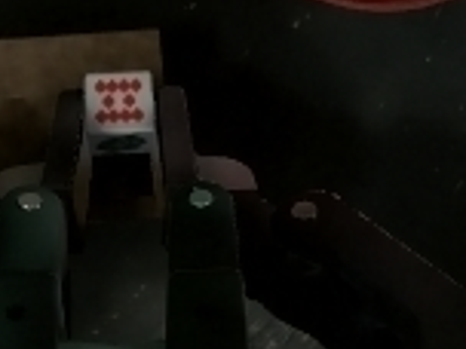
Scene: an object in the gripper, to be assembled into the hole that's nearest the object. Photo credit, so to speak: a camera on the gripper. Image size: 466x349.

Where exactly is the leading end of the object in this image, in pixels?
(120, 125)
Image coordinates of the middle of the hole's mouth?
(118, 165)
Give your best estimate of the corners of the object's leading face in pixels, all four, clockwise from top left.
(87, 98), (150, 95), (154, 153), (89, 156)
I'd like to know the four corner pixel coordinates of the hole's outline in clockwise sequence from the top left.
(81, 133), (150, 128), (155, 196), (85, 200)
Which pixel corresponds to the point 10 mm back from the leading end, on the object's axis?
(119, 110)
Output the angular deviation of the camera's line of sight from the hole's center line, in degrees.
4
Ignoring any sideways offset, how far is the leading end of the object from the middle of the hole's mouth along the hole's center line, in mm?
Unclear from nearly end-on: roughly 0 to 19 mm. A side view would settle it.
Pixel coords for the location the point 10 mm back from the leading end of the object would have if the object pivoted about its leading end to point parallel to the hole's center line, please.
(119, 120)
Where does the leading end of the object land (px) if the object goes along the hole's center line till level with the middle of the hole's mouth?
(120, 127)
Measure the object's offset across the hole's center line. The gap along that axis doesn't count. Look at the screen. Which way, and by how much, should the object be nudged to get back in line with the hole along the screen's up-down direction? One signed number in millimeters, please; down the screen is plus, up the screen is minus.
+9.9 mm
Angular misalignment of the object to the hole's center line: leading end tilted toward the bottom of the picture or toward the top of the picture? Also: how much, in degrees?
14 degrees down
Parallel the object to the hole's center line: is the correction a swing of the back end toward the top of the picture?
no
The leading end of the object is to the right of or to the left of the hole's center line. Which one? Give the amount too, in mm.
0.6 mm right
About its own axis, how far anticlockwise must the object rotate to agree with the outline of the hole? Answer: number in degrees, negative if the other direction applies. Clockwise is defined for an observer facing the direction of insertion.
1
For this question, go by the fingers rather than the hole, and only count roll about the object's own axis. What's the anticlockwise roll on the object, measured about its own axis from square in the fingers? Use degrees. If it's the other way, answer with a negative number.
2
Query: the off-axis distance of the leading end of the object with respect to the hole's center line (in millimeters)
9.9
